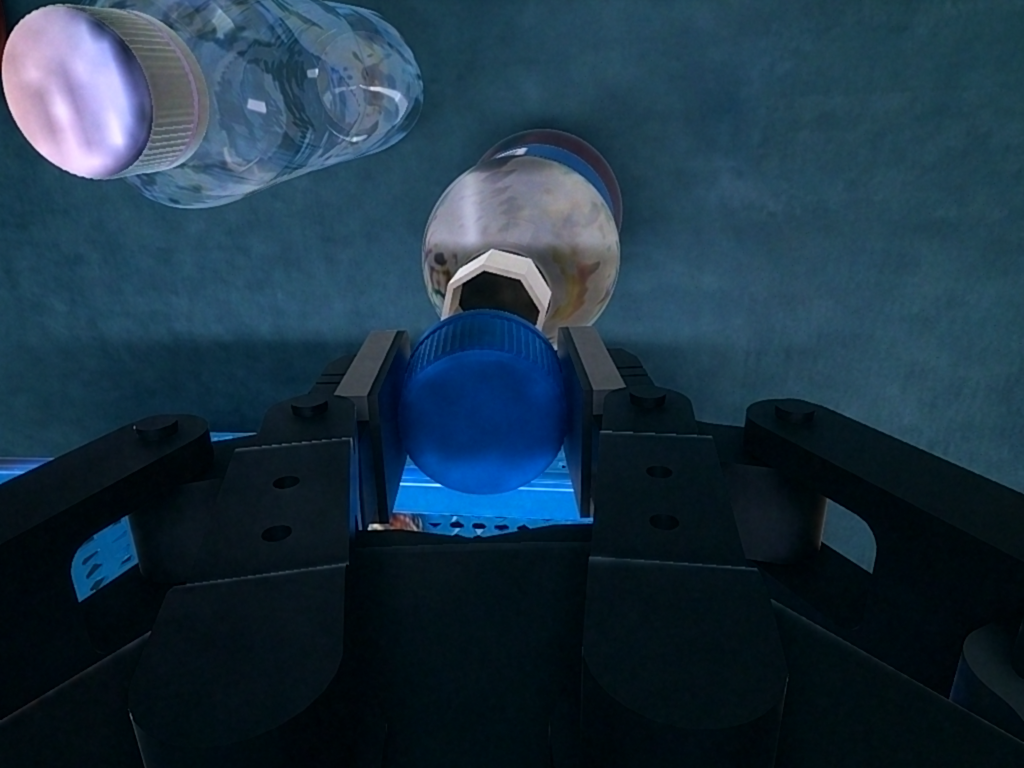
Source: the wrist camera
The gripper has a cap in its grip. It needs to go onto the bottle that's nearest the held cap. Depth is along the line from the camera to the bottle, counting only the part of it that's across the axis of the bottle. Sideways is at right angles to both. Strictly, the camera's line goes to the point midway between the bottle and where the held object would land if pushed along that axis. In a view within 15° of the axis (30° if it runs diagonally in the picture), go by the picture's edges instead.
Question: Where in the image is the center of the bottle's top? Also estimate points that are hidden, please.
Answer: (492, 317)

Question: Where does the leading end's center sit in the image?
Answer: (484, 382)

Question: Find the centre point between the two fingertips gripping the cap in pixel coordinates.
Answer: (484, 387)

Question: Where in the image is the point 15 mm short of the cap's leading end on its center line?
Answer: (483, 419)

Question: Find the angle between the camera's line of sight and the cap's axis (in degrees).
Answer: 25 deg

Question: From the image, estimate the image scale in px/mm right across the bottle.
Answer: 4.3

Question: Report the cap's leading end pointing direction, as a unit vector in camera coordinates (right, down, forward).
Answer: [-0.02, -0.43, 0.90]

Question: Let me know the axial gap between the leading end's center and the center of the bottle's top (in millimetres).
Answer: 30.3 mm

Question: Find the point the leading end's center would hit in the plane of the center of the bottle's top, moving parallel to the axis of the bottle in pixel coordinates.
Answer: (505, 331)

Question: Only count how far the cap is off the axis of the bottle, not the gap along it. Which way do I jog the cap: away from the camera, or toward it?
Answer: toward

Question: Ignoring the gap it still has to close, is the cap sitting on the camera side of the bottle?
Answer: No

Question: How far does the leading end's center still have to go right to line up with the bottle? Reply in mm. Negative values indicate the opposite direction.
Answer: -4.0

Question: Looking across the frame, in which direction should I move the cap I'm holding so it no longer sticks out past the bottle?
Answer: To the left.

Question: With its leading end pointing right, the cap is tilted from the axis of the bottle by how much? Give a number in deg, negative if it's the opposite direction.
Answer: -8

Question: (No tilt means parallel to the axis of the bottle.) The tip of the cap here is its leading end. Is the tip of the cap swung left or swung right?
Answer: It's swung left.

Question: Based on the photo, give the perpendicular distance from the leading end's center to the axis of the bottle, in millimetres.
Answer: 4.5 mm
